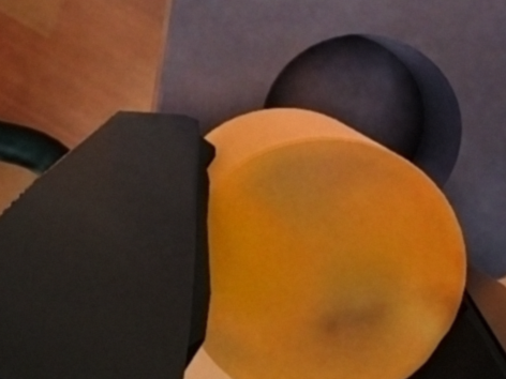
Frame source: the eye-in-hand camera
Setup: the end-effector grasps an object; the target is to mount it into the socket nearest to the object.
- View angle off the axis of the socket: 17.3 degrees
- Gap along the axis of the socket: 10.9 mm
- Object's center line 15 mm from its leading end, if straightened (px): x=307, y=244

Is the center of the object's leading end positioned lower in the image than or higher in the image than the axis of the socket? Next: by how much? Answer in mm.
8.1 mm lower

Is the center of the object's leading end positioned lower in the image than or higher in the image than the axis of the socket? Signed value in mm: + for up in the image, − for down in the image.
-8.1
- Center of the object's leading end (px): x=282, y=211

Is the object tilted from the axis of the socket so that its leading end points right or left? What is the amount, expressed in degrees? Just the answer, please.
0.3 degrees right
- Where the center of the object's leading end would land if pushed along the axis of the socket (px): x=268, y=193
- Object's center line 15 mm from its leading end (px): x=307, y=246
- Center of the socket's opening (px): x=362, y=132
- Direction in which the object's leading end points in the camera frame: [-0.13, -0.18, 0.98]
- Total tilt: 1.1 degrees
